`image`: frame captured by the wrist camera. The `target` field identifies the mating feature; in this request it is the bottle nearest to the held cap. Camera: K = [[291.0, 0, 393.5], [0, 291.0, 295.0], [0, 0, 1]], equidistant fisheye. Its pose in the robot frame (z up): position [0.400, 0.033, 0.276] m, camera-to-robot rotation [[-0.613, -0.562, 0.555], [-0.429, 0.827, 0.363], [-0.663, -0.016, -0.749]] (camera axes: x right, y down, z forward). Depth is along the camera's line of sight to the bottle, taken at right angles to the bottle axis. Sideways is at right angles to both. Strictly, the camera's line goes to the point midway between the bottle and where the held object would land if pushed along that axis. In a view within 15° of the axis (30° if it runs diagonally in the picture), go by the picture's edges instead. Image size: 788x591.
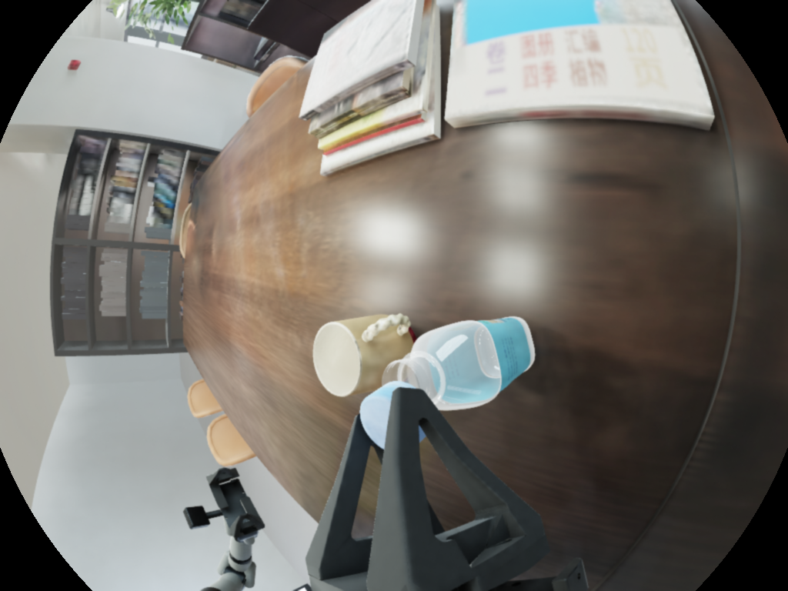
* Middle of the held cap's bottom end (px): x=405, y=410
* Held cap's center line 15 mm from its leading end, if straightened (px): x=383, y=419
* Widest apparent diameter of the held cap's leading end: 65 px
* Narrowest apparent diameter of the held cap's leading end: 45 px
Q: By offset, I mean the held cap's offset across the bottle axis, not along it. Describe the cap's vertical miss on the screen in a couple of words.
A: Too far down
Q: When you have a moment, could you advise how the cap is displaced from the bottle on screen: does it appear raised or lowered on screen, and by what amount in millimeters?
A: Lowered, 11.7 mm
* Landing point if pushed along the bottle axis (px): x=417, y=404
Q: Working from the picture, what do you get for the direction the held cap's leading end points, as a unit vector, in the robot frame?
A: [0.18, -0.12, -0.98]
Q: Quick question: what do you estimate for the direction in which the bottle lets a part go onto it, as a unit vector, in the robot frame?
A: [0.00, 0.00, -1.00]
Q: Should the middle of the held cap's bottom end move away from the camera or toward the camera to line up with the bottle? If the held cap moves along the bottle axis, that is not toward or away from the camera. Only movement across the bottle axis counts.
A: Away
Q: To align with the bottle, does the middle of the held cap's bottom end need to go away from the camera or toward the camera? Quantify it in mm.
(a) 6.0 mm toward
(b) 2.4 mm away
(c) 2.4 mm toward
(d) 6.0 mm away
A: d
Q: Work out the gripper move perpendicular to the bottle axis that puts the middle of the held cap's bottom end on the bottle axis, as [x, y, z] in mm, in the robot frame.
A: [13.1, 0.1, 0.0]
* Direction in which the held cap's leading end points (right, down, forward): [0.59, -0.18, 0.79]
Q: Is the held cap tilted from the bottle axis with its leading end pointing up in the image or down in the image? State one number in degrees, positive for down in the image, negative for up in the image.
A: -12.1
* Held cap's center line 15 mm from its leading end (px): x=385, y=426
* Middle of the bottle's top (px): x=400, y=386
